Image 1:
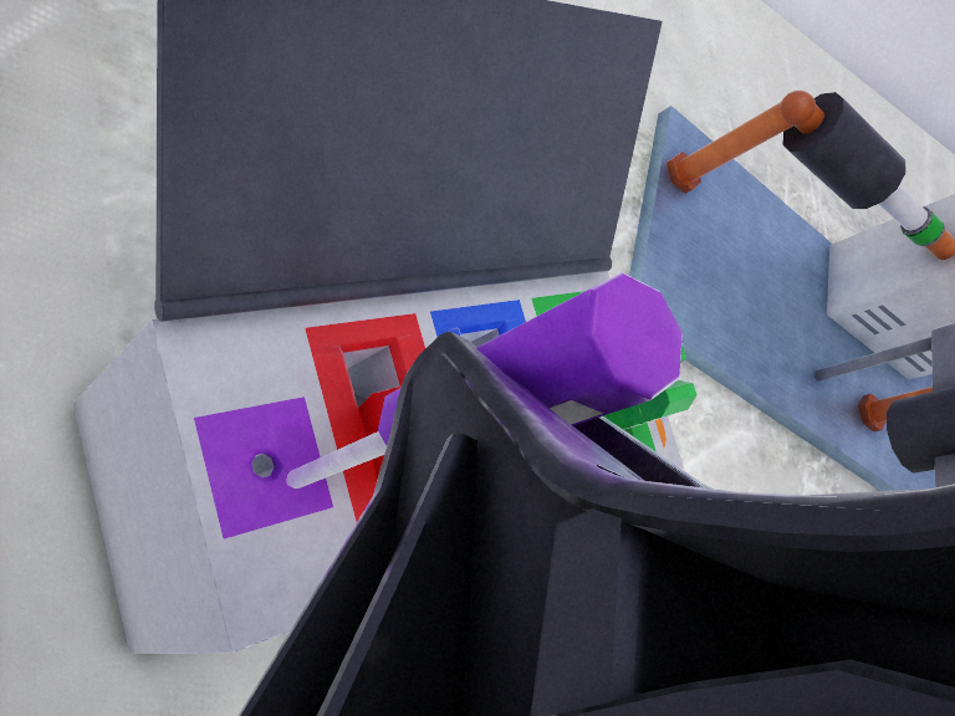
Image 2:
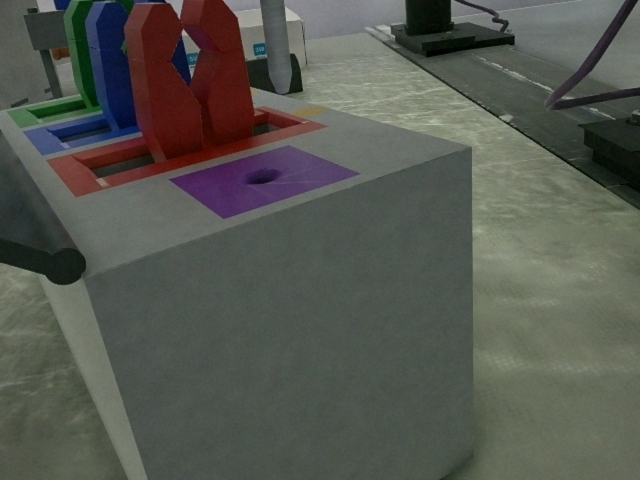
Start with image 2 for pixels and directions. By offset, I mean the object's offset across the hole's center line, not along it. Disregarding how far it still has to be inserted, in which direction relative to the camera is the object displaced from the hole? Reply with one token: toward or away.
away
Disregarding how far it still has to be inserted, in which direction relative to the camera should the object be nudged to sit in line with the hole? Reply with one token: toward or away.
toward
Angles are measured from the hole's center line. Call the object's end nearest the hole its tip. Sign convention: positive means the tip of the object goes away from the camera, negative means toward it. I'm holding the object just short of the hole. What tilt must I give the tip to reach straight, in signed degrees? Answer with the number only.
-3
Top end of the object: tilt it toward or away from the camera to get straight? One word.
away
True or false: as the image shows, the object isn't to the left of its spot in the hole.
True
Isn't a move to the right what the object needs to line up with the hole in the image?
No
